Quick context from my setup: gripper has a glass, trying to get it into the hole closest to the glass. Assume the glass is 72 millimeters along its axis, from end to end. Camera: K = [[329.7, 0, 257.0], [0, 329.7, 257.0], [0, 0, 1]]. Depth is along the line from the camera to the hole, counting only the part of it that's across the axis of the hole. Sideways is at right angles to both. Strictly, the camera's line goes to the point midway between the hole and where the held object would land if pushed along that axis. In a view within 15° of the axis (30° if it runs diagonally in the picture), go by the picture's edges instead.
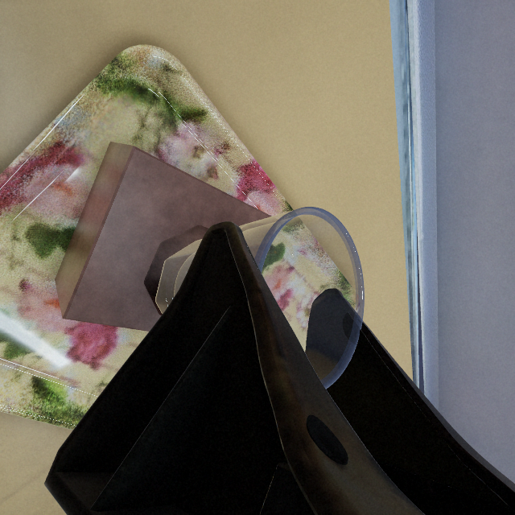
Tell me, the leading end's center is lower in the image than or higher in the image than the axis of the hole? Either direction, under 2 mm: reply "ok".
Lower
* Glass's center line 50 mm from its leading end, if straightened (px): [252, 341]
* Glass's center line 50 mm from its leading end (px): [272, 295]
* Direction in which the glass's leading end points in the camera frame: [-0.70, 0.03, 0.71]
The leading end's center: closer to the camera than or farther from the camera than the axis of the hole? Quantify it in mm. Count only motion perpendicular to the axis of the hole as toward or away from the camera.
Closer, 2.6 mm
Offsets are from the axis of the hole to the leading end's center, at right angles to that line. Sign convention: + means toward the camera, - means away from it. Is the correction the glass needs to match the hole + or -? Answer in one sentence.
The correction is -.
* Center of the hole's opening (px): [196, 275]
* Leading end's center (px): [199, 290]
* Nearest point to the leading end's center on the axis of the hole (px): [208, 286]
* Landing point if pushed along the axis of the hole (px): [187, 279]
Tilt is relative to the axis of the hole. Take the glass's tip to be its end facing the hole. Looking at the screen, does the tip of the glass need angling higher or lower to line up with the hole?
Higher
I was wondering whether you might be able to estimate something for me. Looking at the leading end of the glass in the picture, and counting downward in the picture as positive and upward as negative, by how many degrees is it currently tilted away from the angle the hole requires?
+21.2°
